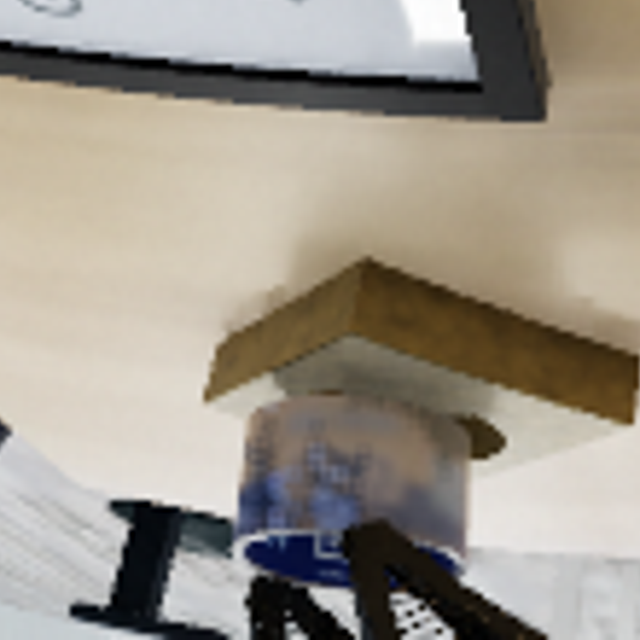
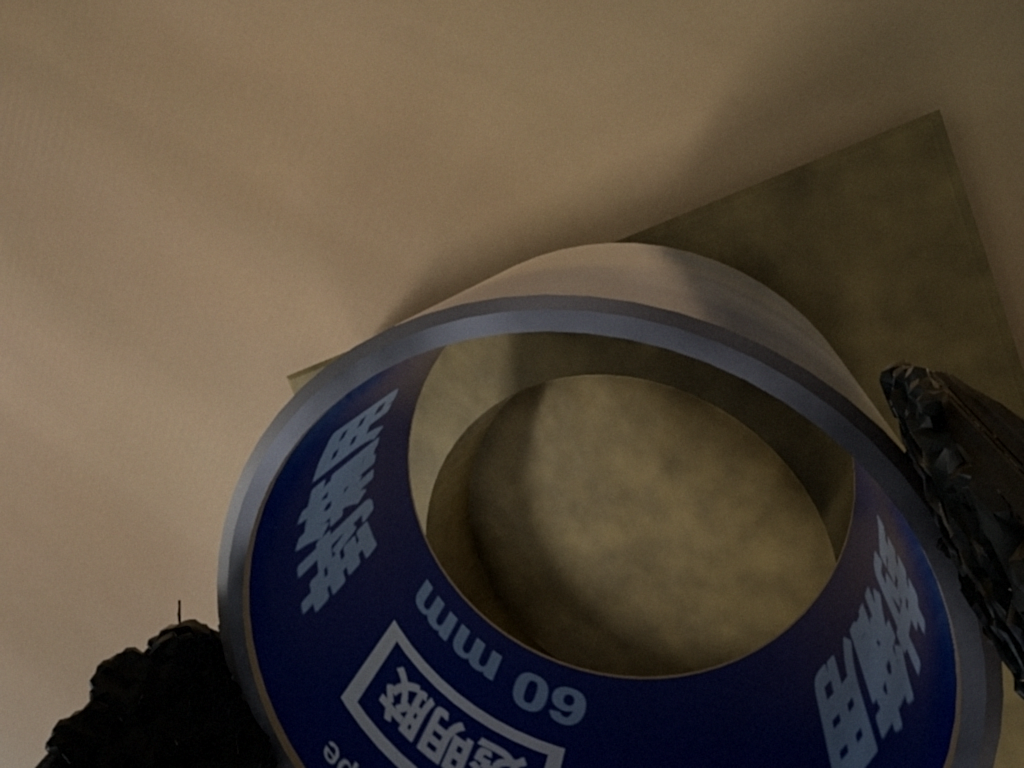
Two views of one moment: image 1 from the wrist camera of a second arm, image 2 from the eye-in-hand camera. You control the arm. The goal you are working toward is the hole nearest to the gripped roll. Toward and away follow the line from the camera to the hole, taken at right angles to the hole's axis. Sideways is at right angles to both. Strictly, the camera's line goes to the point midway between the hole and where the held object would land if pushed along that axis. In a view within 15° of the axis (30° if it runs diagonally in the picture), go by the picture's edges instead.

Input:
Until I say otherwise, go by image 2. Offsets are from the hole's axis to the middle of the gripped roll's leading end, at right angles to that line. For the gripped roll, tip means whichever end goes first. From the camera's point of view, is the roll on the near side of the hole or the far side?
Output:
The near side.
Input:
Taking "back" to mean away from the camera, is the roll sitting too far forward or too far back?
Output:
too far forward
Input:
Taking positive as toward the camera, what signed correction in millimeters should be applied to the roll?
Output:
-24.9 mm
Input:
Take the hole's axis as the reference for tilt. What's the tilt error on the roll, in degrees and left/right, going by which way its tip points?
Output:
8° left
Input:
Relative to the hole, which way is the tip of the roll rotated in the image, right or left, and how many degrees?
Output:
Left, 8 degrees
